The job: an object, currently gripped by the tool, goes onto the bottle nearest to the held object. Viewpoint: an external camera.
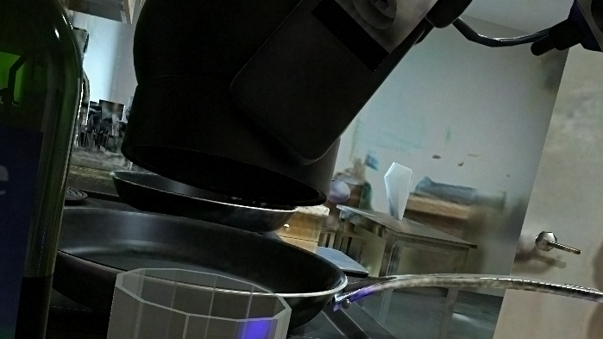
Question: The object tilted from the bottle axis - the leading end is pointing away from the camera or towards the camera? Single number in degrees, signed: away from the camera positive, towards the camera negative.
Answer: -14
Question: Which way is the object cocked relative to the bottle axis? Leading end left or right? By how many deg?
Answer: 3 degrees left
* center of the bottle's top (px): [204, 291]
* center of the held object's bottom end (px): [225, 179]
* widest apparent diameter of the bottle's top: 177 px
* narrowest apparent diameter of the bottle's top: 45 px
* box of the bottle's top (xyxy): [115, 268, 290, 320]
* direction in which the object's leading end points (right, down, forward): [-0.21, 0.97, -0.09]
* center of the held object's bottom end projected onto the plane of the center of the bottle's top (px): [204, 292]
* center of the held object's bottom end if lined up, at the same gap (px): [225, 179]
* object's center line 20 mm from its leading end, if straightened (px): [241, 90]
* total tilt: 14 degrees
